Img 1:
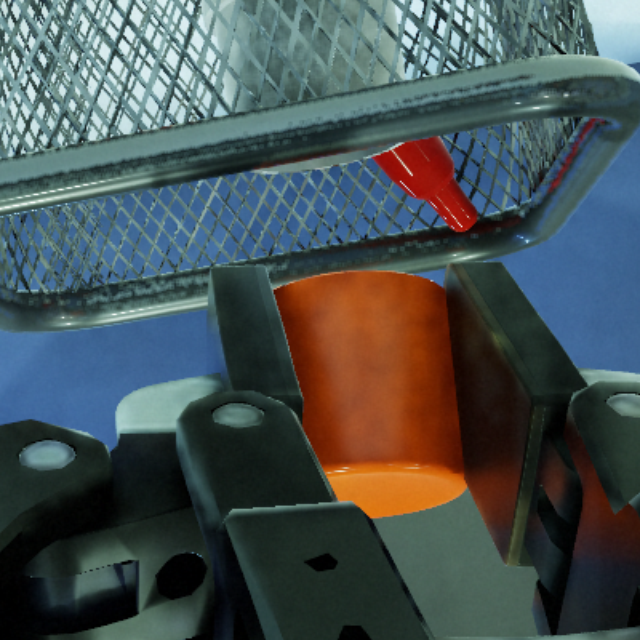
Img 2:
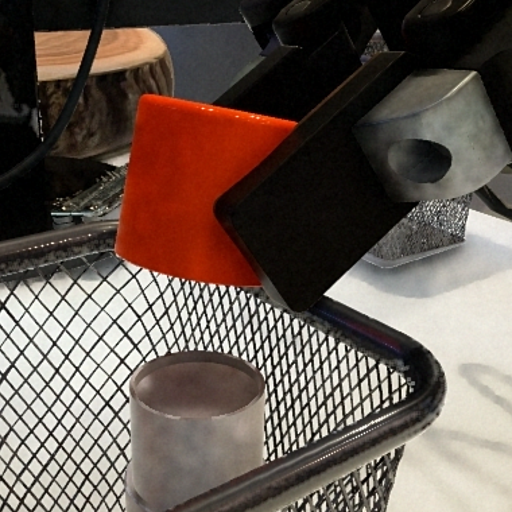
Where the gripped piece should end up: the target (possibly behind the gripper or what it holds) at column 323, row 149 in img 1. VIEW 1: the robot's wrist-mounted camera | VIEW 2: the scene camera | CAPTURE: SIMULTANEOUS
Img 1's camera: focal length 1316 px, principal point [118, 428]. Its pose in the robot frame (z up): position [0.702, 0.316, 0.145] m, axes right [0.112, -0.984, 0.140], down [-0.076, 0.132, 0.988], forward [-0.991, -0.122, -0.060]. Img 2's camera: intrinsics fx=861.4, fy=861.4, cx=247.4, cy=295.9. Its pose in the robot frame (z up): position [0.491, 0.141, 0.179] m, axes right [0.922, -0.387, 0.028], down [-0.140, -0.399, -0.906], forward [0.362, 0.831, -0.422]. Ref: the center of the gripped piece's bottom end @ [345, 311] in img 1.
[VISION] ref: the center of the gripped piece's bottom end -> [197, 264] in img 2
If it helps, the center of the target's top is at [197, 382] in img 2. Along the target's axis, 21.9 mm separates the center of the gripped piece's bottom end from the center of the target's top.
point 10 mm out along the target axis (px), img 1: [335, 222]
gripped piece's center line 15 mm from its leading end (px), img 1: [354, 420]
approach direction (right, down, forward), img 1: [-0.14, -0.99, 0.06]
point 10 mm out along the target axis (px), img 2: [197, 331]
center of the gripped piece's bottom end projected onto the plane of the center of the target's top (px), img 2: [196, 381]
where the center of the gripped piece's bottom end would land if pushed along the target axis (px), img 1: [320, 149]
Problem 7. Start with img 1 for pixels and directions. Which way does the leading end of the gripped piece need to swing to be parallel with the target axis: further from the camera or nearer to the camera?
nearer
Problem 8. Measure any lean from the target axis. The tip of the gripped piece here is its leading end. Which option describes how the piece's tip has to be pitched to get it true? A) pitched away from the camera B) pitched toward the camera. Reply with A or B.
B
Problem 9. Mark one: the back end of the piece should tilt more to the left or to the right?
right
